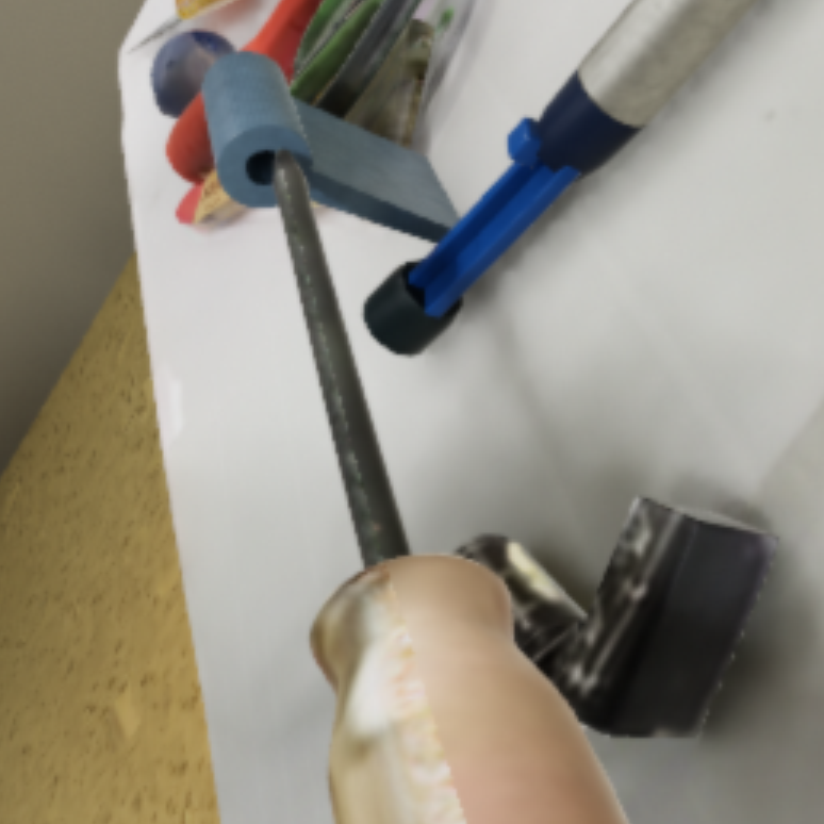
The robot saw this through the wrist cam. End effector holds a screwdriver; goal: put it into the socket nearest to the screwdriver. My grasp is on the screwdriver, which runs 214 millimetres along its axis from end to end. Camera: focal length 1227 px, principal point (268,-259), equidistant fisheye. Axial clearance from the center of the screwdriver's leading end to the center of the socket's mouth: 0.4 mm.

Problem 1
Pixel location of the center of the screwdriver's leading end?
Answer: (282,155)
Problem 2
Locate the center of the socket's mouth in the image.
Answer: (265,167)
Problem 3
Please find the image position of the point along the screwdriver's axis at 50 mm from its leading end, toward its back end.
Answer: (320,284)
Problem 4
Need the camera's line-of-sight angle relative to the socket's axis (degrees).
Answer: 29 deg
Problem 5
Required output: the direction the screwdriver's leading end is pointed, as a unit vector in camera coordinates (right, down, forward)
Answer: [-0.11, -0.12, 0.99]
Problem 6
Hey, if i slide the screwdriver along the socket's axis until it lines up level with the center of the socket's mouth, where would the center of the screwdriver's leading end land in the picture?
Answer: (282,154)
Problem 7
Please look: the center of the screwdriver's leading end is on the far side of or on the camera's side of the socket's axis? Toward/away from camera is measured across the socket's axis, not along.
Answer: Camera's side
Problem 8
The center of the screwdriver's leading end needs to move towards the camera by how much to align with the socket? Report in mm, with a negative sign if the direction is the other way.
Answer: -2
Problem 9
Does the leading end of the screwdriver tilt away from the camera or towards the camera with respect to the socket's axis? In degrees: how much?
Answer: Away, 1 deg
